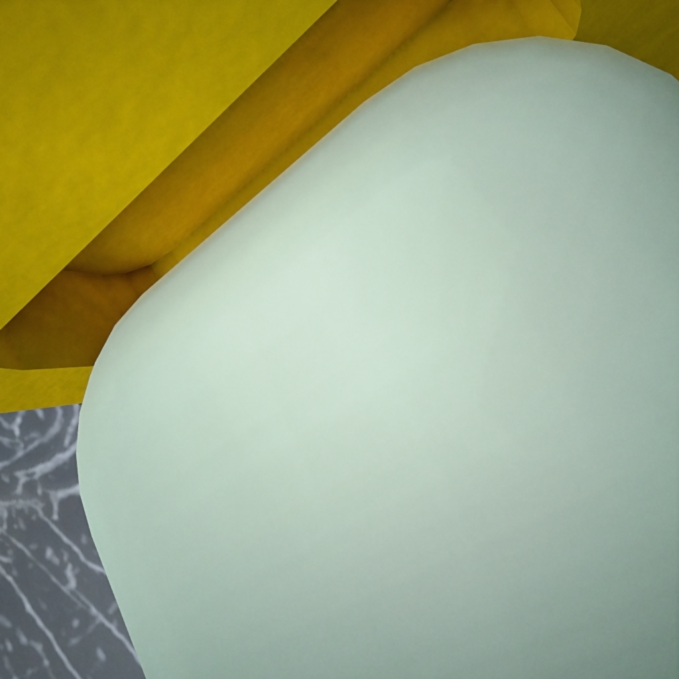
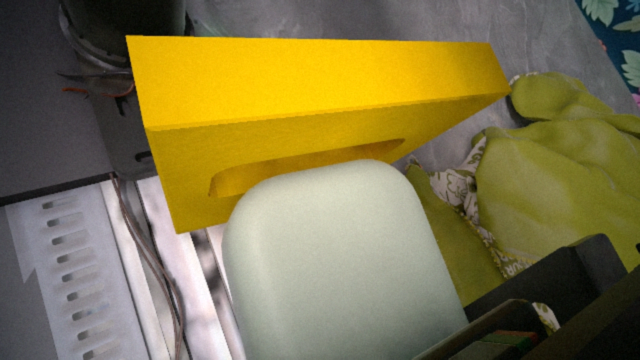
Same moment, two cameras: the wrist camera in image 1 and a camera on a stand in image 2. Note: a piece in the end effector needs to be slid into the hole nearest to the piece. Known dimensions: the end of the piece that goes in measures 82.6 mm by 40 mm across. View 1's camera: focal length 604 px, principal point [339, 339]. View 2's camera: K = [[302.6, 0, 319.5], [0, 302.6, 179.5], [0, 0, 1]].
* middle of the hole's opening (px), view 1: [280, 204]
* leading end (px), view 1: [307, 223]
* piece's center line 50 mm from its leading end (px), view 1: [497, 568]
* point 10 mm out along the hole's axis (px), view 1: [315, 266]
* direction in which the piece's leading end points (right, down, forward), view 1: [-0.46, -0.85, 0.25]
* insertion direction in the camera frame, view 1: [-0.47, -0.85, 0.23]
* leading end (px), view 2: [308, 176]
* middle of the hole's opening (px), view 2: [310, 168]
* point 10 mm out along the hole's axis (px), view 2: [317, 190]
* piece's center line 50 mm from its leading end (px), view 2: [345, 289]
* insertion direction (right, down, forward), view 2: [-0.30, -0.94, 0.19]
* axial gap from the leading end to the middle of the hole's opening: 2.3 mm
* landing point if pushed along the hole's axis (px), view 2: [307, 171]
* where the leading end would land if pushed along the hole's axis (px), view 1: [299, 210]
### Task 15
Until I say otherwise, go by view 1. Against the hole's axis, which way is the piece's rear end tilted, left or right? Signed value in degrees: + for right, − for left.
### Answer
-0.6
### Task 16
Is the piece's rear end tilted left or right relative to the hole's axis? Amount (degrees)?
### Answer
left, 0.6 degrees
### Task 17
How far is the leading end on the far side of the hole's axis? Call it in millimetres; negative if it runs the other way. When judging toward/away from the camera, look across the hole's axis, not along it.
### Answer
4.3
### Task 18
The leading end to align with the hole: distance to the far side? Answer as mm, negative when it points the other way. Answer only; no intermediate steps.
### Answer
-4.3
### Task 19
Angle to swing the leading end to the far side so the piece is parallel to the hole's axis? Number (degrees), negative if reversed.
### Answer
-1.3
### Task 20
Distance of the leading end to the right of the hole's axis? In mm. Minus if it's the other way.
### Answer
1.8
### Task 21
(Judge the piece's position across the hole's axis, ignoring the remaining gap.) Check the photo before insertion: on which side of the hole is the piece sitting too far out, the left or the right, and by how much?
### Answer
The right, 1.8 mm
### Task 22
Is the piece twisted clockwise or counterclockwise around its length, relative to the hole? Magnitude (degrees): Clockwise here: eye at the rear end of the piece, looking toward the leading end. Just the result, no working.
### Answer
clockwise, 0.3 degrees
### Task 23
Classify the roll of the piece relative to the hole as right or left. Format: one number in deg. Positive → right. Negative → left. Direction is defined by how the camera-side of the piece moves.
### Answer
0.3
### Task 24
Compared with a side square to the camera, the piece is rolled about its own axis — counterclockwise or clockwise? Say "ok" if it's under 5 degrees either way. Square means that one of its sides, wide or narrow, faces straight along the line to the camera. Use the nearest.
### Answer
counterclockwise
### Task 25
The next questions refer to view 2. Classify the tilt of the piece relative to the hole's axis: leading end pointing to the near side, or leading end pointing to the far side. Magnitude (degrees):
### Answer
far side, 1.4 degrees
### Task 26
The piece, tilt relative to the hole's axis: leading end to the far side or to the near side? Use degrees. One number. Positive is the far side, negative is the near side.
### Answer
1.4
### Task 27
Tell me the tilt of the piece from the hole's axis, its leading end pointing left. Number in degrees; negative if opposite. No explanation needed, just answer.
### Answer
0.6
